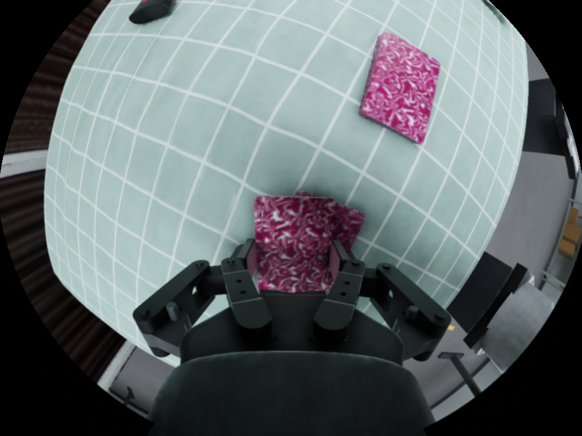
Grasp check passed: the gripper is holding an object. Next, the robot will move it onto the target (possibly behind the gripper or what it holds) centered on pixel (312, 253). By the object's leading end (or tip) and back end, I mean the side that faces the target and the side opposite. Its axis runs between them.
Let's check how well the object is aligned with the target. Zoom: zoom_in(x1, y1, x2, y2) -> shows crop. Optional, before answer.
zoom_in(170, 130, 380, 340)
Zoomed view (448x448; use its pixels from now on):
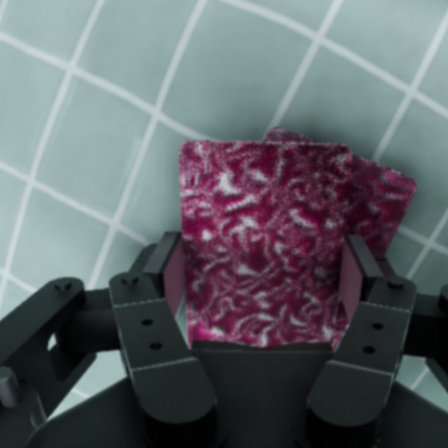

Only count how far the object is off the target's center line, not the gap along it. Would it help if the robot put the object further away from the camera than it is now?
Yes

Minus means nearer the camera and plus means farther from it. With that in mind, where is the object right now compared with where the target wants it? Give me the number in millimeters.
-5.0 mm

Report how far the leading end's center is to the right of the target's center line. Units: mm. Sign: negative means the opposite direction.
-15.0

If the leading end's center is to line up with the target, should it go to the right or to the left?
Right

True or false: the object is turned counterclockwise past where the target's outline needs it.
True

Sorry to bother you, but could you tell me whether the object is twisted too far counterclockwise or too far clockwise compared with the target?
Counterclockwise

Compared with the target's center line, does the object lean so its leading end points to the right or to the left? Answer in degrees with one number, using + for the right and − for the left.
1

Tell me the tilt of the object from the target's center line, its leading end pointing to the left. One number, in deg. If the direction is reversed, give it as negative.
-1
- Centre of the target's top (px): x=303, y=262
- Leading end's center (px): x=262, y=260
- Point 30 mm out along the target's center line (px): x=313, y=302
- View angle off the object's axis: 25 deg
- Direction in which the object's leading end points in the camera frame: [0.01, -0.27, 0.96]
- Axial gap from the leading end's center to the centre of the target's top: 3.2 mm
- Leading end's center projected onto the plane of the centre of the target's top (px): x=262, y=256
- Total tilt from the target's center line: 1 deg
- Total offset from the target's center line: 15.8 mm
